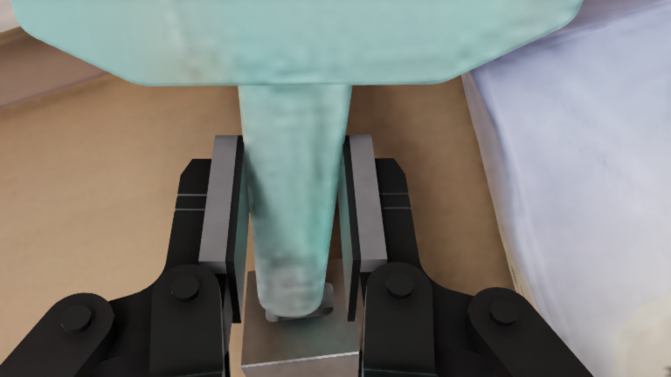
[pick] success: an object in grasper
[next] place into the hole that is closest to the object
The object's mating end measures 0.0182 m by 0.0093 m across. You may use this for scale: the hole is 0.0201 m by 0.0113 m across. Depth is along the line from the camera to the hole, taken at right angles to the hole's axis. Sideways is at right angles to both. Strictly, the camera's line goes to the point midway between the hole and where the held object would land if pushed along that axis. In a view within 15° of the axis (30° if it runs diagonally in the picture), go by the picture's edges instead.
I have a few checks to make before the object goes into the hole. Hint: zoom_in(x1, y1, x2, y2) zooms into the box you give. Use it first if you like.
zoom_in(100, 87, 390, 377)
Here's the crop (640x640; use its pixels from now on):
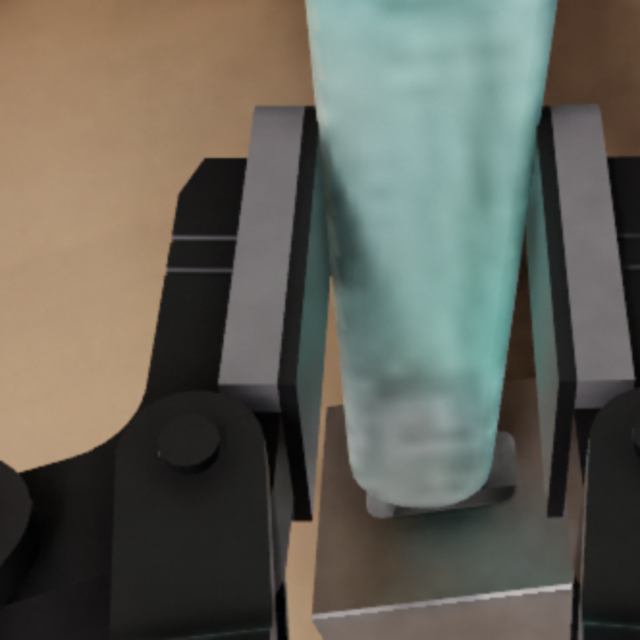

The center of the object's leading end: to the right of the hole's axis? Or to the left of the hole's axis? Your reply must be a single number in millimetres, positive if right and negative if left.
-3

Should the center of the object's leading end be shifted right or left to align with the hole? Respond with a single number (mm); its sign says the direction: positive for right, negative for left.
3

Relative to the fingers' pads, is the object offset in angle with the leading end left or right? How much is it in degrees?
1 deg left

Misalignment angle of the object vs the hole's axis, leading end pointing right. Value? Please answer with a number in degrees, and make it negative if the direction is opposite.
-15

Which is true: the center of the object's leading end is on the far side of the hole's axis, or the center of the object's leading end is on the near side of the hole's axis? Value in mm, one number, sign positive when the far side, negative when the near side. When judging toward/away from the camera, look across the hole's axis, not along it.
-3

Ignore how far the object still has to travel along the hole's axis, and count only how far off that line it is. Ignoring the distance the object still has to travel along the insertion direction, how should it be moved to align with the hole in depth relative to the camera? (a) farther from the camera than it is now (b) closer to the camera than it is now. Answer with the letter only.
a
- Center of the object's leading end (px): (422, 484)
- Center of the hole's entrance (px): (440, 473)
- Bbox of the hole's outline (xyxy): [365, 428, 516, 520]
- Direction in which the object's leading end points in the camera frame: [-0.05, 0.72, 0.69]
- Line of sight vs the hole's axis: 36 deg
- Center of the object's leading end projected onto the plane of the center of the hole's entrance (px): (428, 498)
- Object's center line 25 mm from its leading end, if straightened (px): (372, 370)
